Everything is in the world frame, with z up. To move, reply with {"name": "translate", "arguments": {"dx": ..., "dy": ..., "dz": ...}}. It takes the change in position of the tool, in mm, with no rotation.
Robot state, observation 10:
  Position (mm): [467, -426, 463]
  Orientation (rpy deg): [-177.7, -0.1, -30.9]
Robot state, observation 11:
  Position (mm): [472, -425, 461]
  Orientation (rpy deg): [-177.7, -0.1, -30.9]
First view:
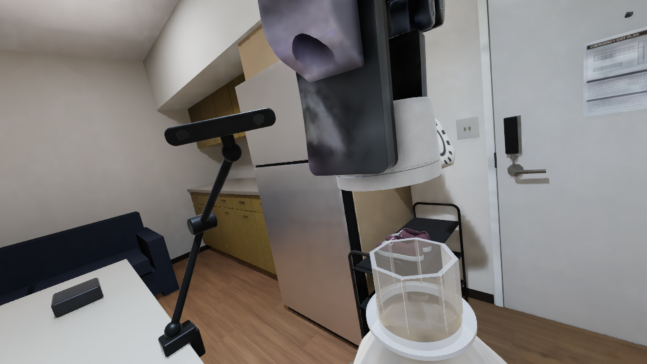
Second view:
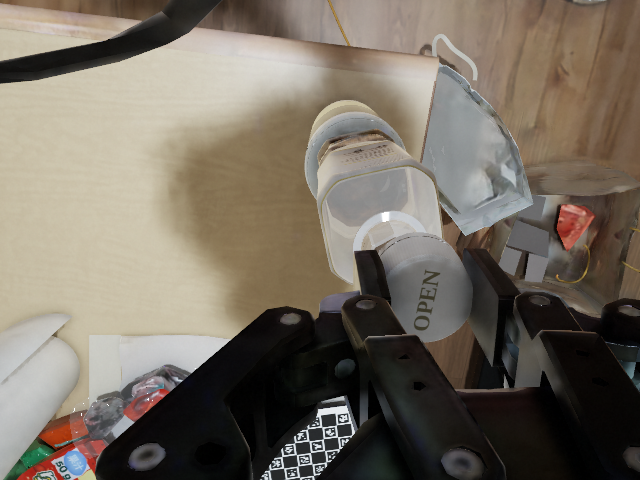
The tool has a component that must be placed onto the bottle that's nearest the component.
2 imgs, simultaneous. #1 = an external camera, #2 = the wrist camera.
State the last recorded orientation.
[-177.7, -0.1, -30.9]
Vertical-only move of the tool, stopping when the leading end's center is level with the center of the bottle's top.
{"name": "translate", "arguments": {"dx": 0, "dy": 0, "dz": -24}}
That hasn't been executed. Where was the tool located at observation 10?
[467, -426, 463]
